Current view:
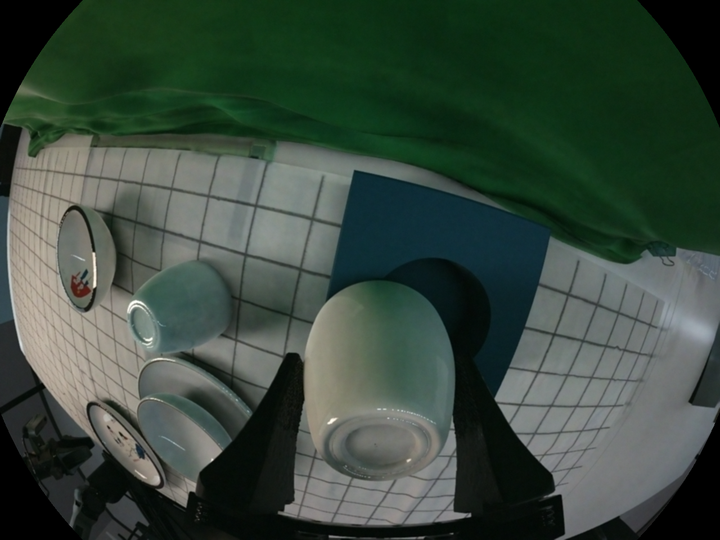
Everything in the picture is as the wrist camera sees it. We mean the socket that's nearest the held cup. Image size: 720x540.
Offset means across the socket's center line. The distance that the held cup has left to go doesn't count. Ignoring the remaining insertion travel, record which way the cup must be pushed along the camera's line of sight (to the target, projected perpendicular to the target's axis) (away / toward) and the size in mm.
Toward, 1.6 mm
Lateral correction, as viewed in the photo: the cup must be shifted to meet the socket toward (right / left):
Right
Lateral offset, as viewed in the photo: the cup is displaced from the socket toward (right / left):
Left
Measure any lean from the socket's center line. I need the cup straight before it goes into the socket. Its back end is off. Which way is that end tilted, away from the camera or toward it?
Away from the camera.
